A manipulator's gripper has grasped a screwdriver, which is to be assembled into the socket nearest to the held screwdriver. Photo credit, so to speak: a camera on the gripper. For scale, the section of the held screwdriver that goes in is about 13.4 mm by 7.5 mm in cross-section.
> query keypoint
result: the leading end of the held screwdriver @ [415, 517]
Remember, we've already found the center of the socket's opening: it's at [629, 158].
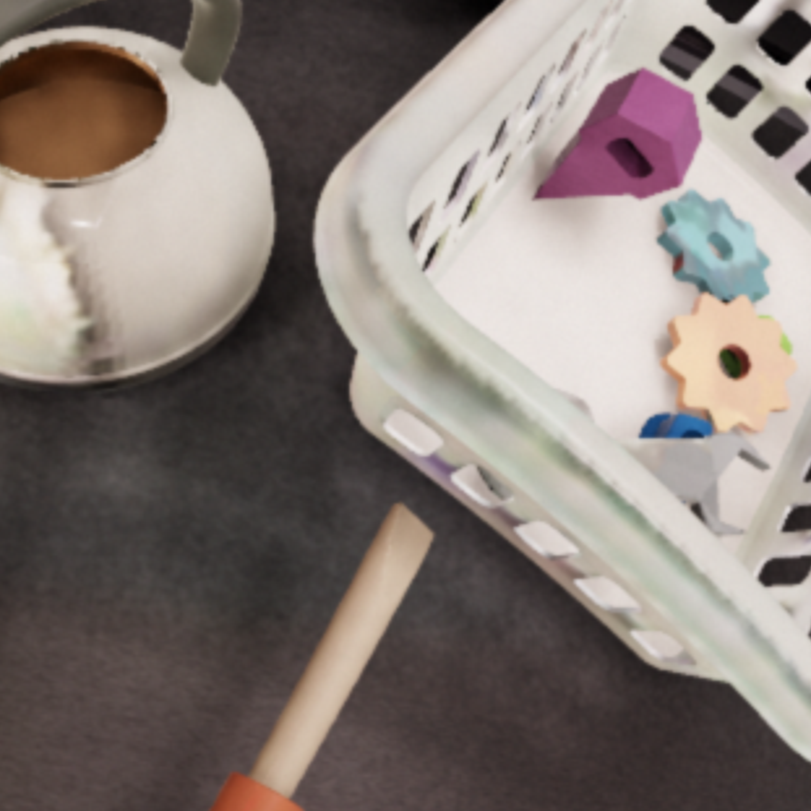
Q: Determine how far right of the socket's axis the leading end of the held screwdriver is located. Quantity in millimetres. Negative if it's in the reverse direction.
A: -4
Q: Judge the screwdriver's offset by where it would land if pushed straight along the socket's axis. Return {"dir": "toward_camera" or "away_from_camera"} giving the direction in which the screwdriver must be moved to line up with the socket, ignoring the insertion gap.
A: {"dir": "away_from_camera"}
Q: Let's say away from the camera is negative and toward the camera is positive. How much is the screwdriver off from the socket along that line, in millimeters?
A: +4 mm
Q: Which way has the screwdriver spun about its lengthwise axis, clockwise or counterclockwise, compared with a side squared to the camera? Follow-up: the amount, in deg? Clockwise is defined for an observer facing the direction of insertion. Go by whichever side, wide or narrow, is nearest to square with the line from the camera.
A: clockwise, 33 degrees
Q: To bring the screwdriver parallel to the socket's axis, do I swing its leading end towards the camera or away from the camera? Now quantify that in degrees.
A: towards, 5 degrees
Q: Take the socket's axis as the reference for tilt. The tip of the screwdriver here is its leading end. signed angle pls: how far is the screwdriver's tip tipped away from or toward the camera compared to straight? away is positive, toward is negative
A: +5°
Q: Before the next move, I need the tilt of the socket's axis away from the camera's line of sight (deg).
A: 42 degrees
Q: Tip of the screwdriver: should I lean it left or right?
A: Right.
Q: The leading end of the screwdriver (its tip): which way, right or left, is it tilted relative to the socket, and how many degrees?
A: Left, 2°
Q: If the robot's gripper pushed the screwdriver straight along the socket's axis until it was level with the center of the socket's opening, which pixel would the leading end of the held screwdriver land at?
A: [622, 145]
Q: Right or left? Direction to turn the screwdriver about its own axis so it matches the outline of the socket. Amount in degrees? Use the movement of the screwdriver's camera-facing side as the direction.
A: left, 5 degrees
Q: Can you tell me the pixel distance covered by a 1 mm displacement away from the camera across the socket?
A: 2.1
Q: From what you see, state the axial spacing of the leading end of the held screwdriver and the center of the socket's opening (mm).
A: 157 mm
